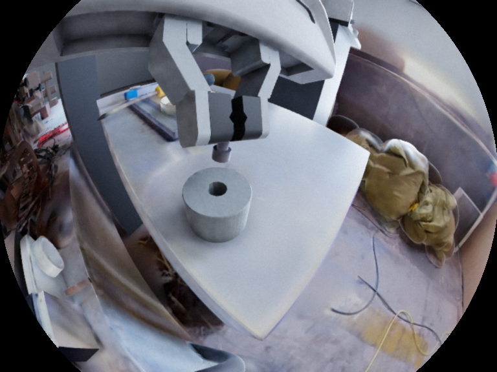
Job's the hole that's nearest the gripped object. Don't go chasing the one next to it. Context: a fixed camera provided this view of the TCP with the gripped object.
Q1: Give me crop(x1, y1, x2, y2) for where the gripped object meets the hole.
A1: crop(190, 120, 290, 220)
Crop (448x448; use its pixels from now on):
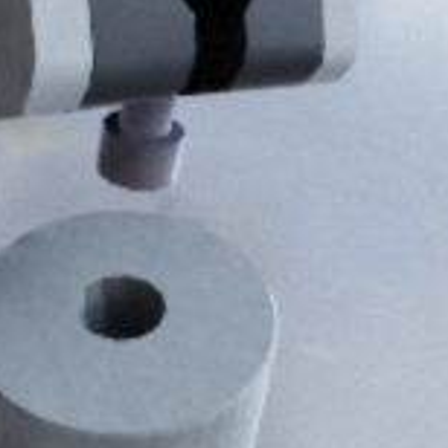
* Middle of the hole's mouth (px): [120, 306]
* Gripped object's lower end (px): [136, 170]
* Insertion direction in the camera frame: [-0.13, 0.71, 0.69]
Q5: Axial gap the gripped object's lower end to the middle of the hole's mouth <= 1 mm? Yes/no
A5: No
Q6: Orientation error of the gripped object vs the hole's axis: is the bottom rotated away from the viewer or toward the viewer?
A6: Toward
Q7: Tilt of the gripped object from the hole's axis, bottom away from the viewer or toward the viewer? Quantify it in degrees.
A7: Toward, 7°
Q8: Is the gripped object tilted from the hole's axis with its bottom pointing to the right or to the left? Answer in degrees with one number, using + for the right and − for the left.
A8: -7
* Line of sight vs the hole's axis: 45°
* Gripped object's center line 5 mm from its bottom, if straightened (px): [137, 127]
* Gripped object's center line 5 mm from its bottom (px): [144, 125]
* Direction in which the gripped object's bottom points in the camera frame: [-0.24, 0.78, 0.57]
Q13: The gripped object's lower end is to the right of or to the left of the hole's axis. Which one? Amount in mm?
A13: Right, 1.3 mm
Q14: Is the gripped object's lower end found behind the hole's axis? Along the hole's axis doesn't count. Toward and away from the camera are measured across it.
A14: Yes
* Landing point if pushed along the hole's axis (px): [132, 284]
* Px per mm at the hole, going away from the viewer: 6.6
